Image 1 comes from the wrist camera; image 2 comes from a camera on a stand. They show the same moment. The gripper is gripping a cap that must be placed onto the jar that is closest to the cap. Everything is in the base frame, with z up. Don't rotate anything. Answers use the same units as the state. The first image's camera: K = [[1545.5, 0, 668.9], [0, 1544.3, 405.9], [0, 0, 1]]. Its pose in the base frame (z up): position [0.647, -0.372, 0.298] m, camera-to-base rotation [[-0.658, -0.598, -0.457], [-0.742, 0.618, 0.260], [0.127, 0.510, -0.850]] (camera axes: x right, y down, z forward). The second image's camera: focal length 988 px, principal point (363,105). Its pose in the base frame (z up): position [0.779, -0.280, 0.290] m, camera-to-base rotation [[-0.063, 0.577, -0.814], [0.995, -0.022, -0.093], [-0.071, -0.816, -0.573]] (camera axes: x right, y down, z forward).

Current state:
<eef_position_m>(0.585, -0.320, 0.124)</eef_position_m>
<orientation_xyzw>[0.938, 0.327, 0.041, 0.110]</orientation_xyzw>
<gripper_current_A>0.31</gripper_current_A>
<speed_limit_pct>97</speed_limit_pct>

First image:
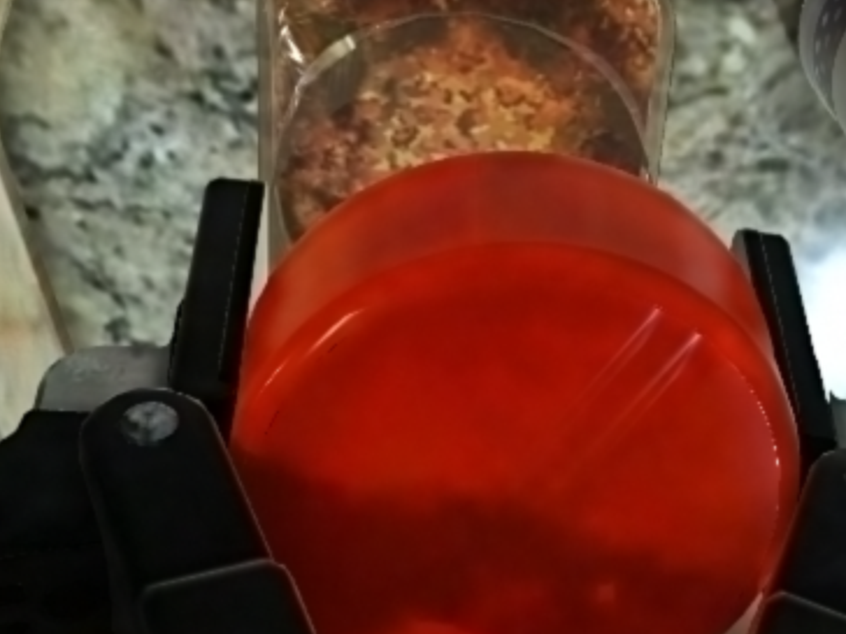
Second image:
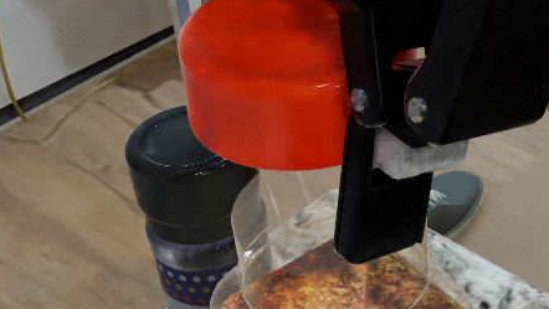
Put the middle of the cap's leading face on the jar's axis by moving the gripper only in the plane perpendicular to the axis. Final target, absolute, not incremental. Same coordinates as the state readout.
(0.588, -0.317, 0.124)
